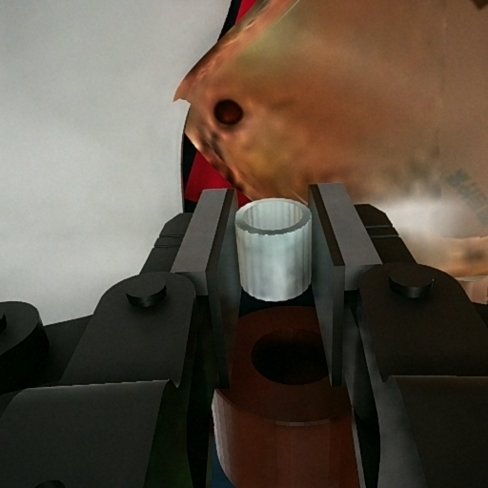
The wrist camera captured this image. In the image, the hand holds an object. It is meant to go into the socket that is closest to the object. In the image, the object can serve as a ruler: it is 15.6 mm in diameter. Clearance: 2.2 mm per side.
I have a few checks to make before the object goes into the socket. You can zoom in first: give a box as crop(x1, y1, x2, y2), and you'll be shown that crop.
crop(110, 120, 400, 410)
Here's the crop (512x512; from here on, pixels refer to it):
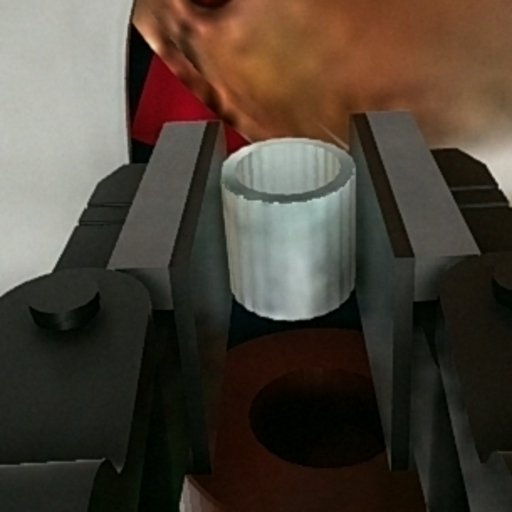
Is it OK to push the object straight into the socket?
Not yet. Swing the object's tail end 5.7° farther from the camera, pivoting on its leading end. Move the object 3.7 mm right and 1.8 mm closer to the camera. Then slide it straight in.
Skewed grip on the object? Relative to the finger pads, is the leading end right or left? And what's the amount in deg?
0.2° left
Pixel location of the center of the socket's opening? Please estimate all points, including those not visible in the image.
(323, 413)
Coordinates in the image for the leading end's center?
(292, 283)
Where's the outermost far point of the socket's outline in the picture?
(321, 367)
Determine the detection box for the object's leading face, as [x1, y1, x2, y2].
[229, 247, 355, 324]
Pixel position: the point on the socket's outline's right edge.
(400, 413)
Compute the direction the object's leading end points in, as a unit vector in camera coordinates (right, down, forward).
[0.07, 0.84, 0.53]
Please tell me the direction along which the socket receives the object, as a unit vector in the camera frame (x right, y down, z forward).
[0.06, 0.89, 0.45]
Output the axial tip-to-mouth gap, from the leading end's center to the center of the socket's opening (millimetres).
19.1
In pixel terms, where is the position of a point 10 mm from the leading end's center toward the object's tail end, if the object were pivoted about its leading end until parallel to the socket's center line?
(290, 211)
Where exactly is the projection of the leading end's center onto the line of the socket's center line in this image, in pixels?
(322, 291)
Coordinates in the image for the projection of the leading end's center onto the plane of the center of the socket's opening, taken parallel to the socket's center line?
(296, 404)
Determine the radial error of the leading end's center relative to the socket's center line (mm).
4.2
